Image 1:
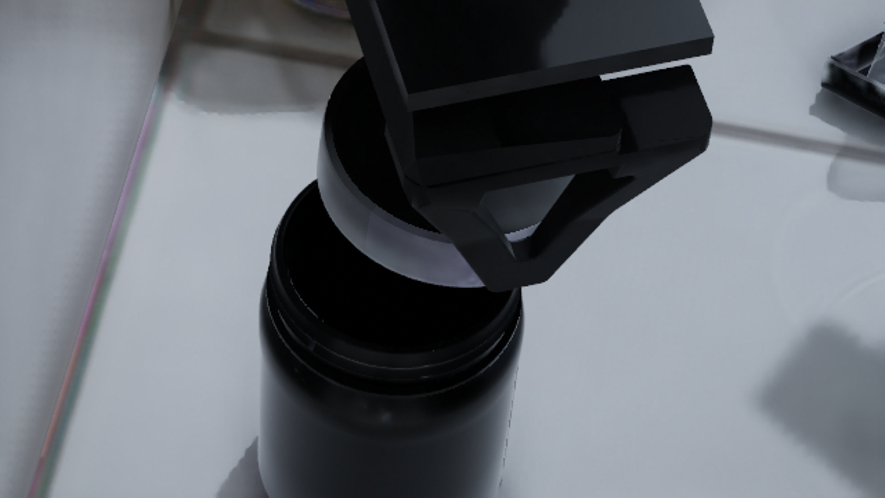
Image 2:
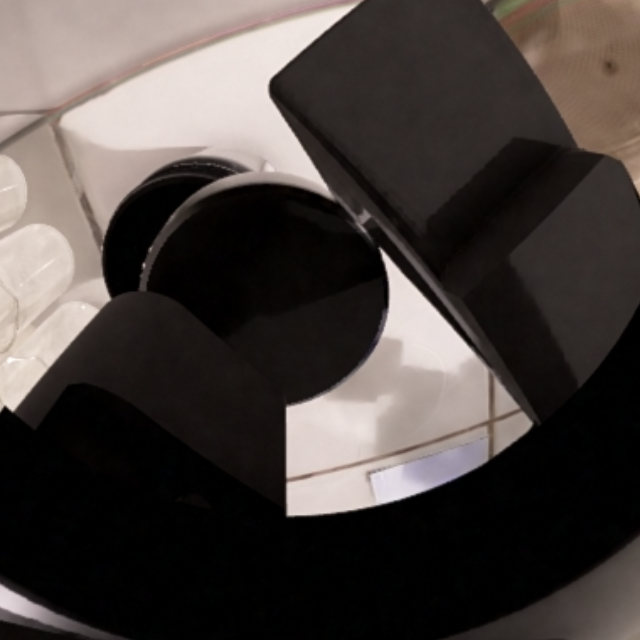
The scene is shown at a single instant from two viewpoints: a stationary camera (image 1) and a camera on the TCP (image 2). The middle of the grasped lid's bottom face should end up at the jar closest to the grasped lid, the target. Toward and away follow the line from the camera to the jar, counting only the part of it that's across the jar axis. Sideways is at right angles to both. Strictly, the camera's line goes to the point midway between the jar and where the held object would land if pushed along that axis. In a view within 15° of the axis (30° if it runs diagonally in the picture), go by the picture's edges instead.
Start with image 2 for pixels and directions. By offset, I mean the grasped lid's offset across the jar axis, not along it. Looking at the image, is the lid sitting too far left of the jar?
No

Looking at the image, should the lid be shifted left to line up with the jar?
Yes

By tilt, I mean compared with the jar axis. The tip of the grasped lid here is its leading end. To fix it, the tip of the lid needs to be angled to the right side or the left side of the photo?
It needs to be angled to the right side.

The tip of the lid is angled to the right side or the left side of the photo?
It is angled to the left side.
